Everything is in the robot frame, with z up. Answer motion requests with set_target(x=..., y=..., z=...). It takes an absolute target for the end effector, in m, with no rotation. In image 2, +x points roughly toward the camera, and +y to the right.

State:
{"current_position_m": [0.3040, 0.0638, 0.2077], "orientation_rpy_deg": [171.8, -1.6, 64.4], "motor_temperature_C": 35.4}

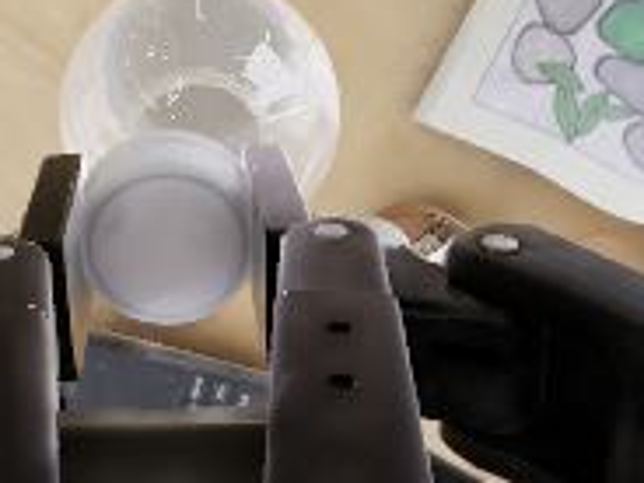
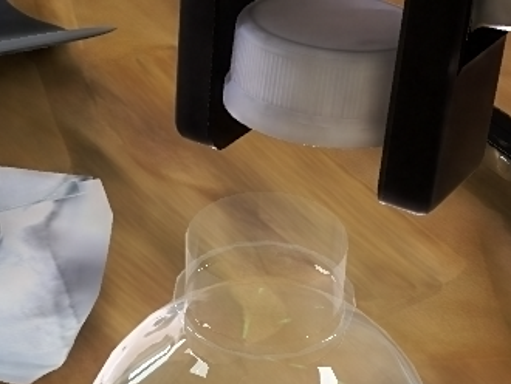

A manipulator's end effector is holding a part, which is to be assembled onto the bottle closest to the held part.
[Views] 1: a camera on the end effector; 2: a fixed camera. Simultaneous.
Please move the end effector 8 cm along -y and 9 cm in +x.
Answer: set_target(x=0.3940, y=-0.0162, z=0.2077)
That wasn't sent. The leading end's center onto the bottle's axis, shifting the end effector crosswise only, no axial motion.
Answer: set_target(x=0.3073, y=0.0567, z=0.2077)
